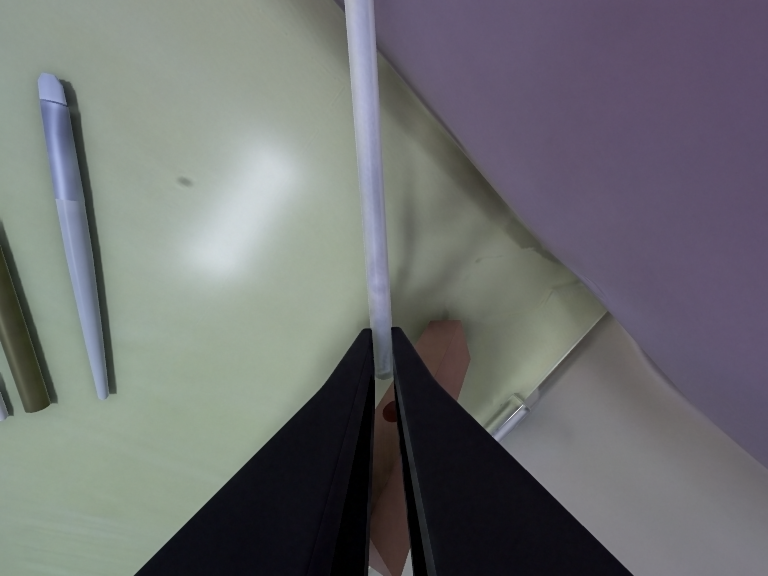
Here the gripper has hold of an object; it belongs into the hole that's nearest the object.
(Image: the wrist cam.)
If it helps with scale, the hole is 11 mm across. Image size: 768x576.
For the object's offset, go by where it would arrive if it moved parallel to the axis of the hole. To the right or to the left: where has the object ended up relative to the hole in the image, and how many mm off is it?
To the right, 1.2 mm

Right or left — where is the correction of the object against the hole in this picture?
Left

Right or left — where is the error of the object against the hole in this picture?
Right

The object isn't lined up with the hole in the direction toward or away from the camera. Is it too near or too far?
Too near

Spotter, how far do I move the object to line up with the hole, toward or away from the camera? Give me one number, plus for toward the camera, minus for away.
-4.0 mm

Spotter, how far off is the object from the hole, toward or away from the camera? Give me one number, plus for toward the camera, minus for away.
+4.0 mm

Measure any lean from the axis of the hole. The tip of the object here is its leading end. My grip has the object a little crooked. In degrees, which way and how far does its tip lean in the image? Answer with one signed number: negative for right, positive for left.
16°

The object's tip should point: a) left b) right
b

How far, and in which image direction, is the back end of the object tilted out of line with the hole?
16° to the right
